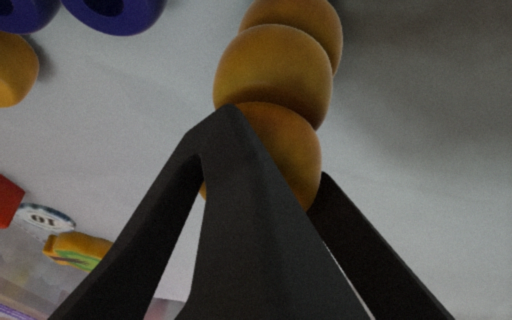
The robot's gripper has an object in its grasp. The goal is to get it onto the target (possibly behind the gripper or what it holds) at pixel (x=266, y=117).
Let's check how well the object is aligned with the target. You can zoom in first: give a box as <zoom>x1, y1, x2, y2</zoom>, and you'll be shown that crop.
<zoom>170, 50, 360, 240</zoom>
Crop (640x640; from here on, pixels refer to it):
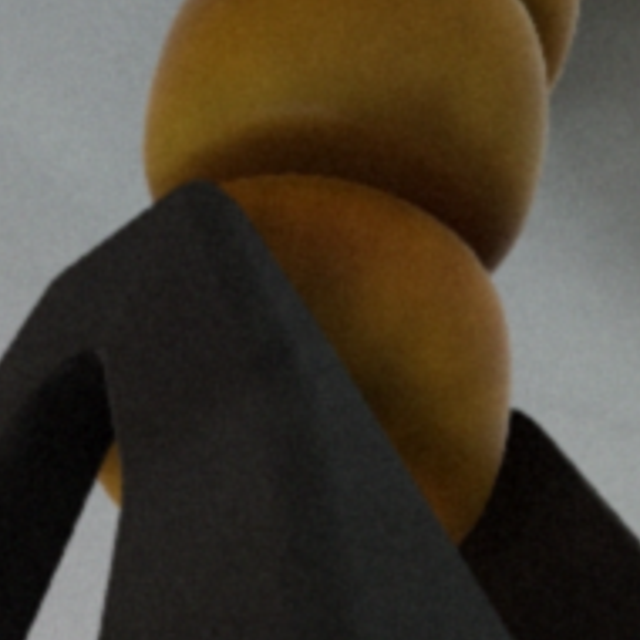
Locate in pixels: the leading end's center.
(321, 285)
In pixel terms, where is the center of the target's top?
(325, 227)
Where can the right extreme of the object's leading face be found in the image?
(497, 322)
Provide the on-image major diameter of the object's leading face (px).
357
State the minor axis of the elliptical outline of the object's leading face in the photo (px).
222
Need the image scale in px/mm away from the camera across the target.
8.6
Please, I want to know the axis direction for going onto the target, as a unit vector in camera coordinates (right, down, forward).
[0.17, -0.84, 0.52]
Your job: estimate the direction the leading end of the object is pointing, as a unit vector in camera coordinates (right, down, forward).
[0.18, -0.80, 0.57]
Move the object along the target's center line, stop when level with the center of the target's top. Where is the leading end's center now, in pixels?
(324, 273)
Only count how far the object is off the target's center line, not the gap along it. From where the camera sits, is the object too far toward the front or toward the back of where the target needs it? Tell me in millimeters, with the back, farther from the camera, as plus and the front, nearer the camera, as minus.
+5.4 mm
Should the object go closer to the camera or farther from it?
Closer
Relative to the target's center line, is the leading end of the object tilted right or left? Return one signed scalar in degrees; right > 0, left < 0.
0.6
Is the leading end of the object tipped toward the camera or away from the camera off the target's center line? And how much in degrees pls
3.7° away
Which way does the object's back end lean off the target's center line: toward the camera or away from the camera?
Toward
